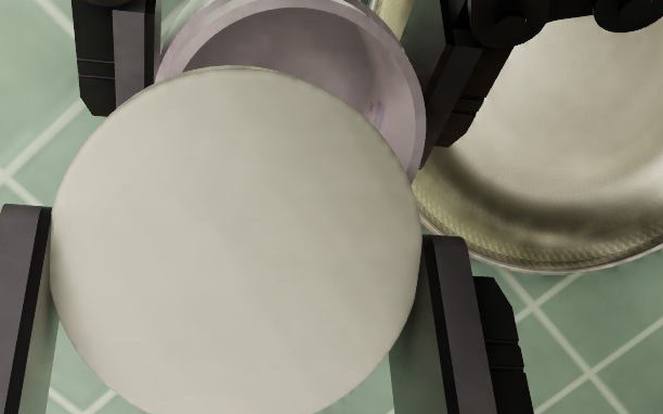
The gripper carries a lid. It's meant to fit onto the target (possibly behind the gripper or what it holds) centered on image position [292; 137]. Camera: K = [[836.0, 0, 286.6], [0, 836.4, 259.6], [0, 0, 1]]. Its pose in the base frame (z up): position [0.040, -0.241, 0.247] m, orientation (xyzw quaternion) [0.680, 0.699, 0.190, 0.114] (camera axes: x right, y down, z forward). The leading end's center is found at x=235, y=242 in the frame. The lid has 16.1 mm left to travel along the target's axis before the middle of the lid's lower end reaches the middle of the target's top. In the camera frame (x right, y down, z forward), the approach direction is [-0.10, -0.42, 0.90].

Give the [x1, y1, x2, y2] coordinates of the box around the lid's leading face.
[58, 66, 403, 400]
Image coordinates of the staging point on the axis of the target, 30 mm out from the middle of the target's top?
x=315, y=202
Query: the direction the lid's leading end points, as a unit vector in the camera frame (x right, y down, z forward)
[-0.12, -0.26, 0.96]
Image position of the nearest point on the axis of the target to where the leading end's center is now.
x=303, y=169
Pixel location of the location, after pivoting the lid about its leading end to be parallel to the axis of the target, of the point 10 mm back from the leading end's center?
x=238, y=270
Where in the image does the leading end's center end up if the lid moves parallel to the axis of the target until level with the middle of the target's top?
x=230, y=204
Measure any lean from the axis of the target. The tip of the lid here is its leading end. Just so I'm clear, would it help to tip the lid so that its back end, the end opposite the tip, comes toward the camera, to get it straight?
No
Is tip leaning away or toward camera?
away
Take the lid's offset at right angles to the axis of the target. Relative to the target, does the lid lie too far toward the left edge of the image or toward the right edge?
It lies too far toward the left edge.
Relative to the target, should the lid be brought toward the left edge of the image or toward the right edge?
It should be brought toward the right edge.
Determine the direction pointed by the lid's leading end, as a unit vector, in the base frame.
[0.17, -0.01, -0.99]
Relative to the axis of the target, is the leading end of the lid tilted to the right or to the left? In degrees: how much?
3 degrees left
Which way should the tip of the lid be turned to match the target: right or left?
Right
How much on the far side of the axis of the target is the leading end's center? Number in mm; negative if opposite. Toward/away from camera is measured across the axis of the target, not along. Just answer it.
9.2
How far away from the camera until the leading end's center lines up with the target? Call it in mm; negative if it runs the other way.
-9.2
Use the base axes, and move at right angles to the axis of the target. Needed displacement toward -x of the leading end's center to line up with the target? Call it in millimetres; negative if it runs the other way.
11.9
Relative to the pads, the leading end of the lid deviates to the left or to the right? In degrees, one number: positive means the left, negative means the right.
0
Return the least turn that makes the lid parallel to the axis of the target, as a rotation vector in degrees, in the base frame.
[1, 10, 0]
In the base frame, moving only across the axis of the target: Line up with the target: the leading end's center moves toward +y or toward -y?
+y
